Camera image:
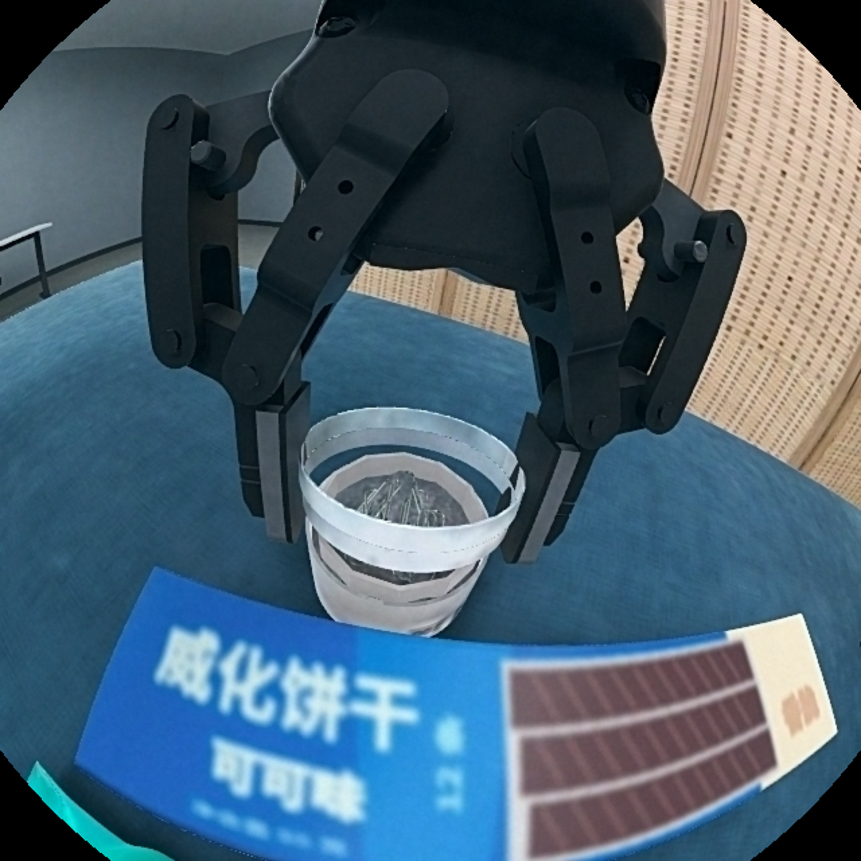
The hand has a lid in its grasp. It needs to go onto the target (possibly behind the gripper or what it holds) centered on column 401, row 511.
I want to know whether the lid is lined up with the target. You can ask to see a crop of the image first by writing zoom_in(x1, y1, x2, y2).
zoom_in(270, 370, 560, 660)
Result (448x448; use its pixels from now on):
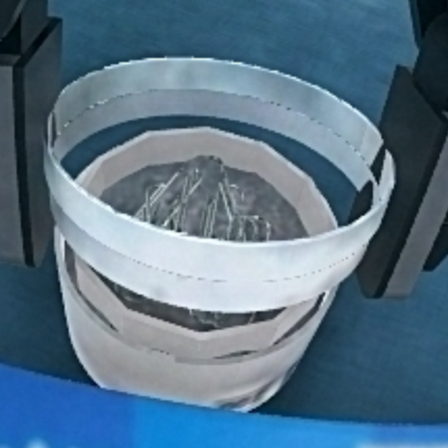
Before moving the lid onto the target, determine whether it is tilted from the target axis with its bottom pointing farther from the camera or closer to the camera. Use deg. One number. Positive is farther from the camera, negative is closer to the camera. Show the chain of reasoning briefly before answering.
Bottom at [212, 192]
10 mm back along its center line: [220, 144]
If it were straight, that would be at [219, 153]
The difference has a component of 9.6 px farther from the camera
At about 4.18 px/mm, that's 9.6 / 4.18 = 2.3 mm
Its back end leans asin(2.3 / 10) = 13° that way, so its bottom points closer to the camera
Answer: -13
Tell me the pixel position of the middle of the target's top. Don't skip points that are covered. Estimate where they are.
[203, 218]
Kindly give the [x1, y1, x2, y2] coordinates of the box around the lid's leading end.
[49, 114, 370, 312]
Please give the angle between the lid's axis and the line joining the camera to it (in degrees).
55
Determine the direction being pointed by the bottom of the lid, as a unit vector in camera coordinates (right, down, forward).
[-0.16, 0.89, 0.42]
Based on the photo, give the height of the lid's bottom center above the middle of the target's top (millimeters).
7.7
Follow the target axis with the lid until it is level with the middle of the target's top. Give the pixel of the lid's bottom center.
[208, 218]
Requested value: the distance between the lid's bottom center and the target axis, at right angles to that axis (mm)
0.8
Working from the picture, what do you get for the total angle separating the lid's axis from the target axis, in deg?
13
